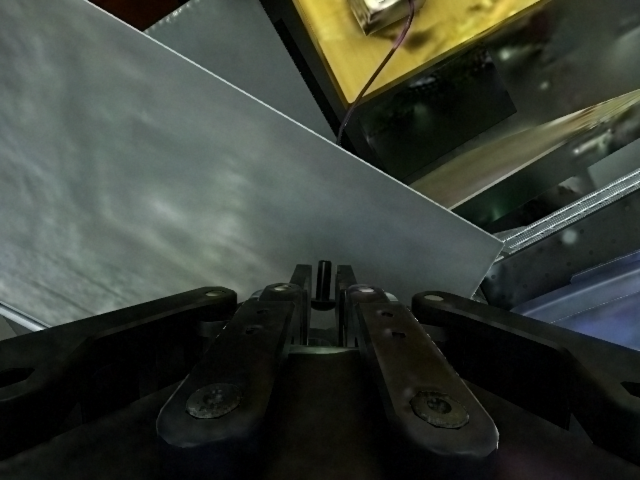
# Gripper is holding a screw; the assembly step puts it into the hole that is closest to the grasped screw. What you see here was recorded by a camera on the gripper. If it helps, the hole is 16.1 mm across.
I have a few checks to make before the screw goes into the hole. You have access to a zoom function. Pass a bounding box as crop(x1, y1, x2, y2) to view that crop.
crop(220, 240, 360, 380)
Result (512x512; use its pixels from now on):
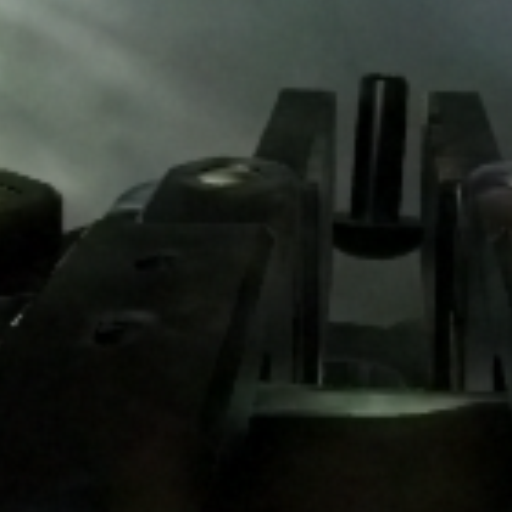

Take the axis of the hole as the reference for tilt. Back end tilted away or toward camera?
away

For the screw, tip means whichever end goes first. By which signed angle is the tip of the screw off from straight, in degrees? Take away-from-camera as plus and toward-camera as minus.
-10°
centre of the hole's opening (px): x=342, y=390
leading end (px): x=371, y=256
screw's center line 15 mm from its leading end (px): x=380, y=129
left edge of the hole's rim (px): x=275, y=384
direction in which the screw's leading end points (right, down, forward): [-0.07, 1.00, -0.06]
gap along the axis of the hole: 16.9 mm
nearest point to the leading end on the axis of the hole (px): x=352, y=255
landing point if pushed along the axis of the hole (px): x=361, y=390
